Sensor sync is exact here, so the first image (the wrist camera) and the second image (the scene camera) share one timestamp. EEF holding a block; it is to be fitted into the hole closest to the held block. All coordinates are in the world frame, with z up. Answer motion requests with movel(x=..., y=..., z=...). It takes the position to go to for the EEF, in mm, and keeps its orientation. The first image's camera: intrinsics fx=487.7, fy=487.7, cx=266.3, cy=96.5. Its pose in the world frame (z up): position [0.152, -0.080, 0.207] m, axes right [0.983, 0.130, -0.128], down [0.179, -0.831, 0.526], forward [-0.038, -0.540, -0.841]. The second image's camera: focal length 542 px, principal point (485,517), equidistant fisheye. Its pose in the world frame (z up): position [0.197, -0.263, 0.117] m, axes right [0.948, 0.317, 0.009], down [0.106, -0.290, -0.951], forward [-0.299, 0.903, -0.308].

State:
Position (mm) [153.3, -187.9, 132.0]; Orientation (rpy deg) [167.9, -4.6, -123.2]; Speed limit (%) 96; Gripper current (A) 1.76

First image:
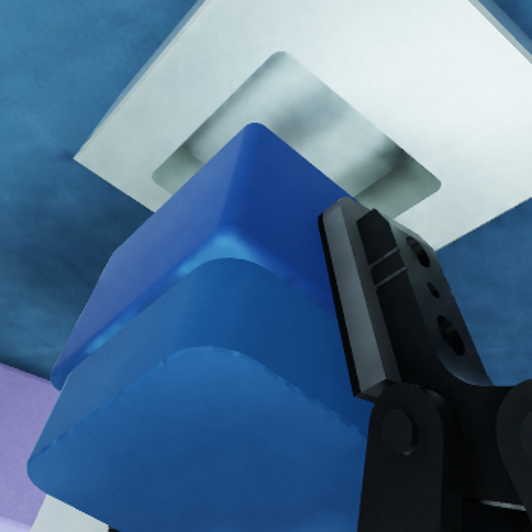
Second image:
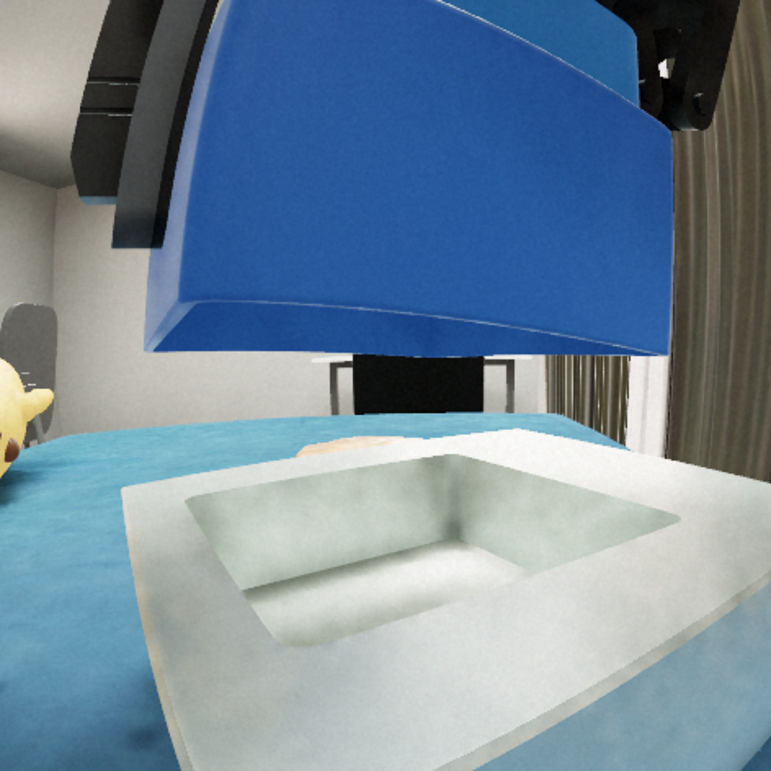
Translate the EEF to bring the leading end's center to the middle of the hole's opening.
movel(x=156.4, y=-182.2, z=104.4)
